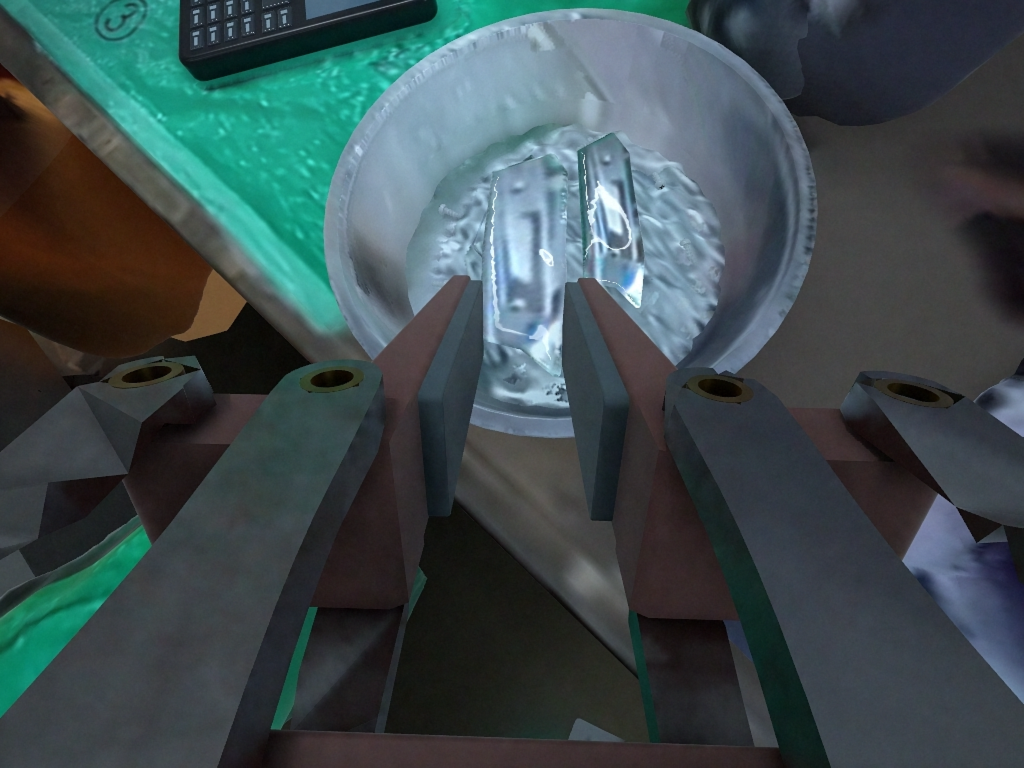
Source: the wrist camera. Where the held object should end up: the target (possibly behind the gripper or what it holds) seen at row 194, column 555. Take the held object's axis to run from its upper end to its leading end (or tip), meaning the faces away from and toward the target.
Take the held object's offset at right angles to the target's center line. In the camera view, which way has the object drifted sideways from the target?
To the left
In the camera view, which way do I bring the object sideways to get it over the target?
To the right
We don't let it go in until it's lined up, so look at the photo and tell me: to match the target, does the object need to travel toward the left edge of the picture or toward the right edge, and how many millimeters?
Toward the right edge, 10 mm
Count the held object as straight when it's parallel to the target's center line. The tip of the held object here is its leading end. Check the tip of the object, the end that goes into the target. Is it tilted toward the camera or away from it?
Away from it
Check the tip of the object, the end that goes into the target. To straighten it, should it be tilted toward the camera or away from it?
Toward the camera
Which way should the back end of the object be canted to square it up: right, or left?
It should be canted left.
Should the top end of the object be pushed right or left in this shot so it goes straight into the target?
Left.
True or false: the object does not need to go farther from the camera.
False
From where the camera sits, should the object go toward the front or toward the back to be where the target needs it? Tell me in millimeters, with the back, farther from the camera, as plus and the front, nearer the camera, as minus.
+26 mm
